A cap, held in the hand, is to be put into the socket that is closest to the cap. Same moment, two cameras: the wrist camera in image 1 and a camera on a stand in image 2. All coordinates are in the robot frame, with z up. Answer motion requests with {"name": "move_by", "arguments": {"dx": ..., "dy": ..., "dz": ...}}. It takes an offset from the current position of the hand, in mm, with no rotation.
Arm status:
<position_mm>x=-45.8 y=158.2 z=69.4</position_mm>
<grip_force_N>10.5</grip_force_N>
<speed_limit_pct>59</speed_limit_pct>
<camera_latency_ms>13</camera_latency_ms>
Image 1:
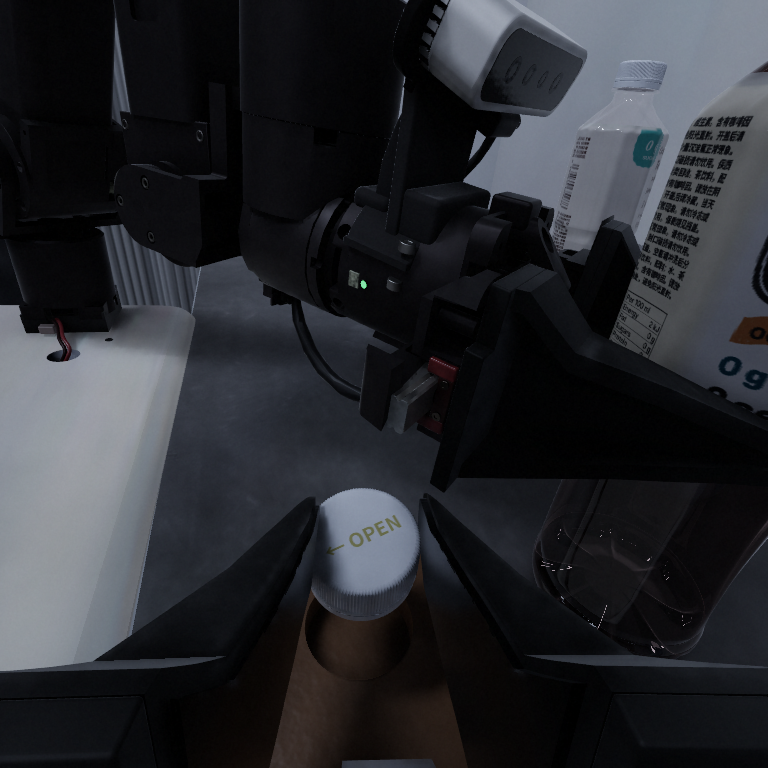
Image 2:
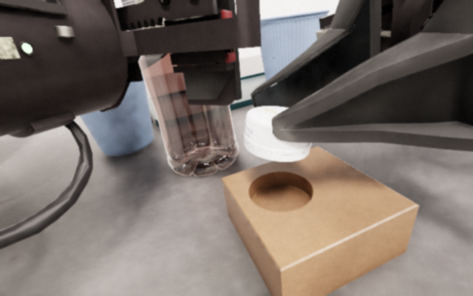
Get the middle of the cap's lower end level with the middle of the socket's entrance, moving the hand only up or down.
{"name": "move_by", "arguments": {"dx": 0.0, "dy": 0.0, "dz": -25.6}}

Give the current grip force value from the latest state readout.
10.5 N

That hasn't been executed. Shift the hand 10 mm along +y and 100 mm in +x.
{"name": "move_by", "arguments": {"dx": 100.0, "dy": 10.0, "dz": 0.0}}
